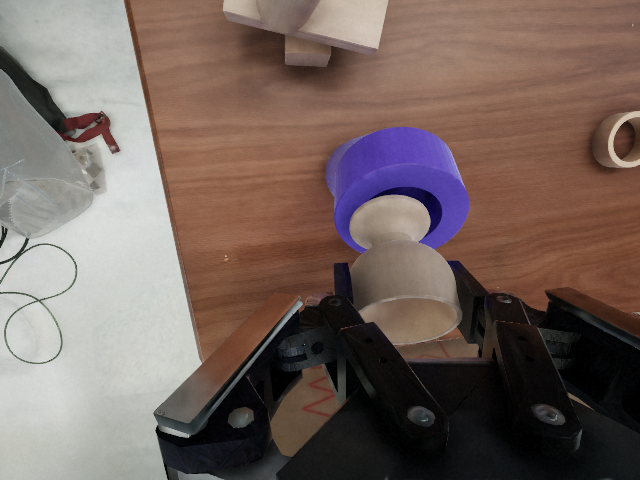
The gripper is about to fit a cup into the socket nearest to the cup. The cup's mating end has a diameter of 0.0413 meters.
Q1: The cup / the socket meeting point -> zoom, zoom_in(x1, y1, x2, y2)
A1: zoom_in(320, 110, 520, 310)
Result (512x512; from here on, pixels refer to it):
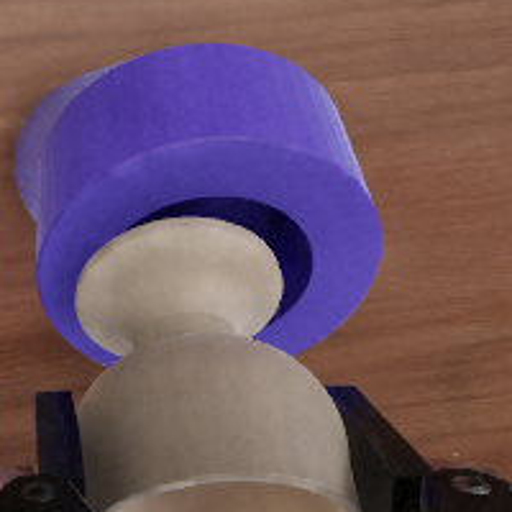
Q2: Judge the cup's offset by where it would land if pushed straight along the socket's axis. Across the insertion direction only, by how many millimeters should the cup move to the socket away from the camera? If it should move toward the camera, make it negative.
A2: +3.0 mm
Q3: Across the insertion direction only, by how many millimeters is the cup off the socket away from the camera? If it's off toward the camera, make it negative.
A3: -3.0 mm
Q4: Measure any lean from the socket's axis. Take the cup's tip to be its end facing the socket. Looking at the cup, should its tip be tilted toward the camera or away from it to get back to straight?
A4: away
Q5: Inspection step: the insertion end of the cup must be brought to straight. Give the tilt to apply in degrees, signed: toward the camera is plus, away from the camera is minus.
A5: -3°
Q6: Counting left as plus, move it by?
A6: -6.2 mm
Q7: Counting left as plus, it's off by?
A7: 6.2 mm
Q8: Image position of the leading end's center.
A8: (175, 287)
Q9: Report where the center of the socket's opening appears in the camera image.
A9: (204, 277)
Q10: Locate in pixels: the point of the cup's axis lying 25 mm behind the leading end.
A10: (191, 385)
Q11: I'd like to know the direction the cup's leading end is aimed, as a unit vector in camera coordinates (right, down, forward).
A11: [0.01, -0.77, 0.63]
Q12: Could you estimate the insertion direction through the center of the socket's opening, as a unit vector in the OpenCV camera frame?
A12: [0.03, -0.74, 0.67]
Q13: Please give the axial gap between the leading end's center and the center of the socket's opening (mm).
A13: 4.3 mm
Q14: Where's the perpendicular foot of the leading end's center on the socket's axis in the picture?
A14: (207, 292)
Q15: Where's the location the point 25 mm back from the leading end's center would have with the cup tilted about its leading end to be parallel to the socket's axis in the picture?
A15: (188, 381)
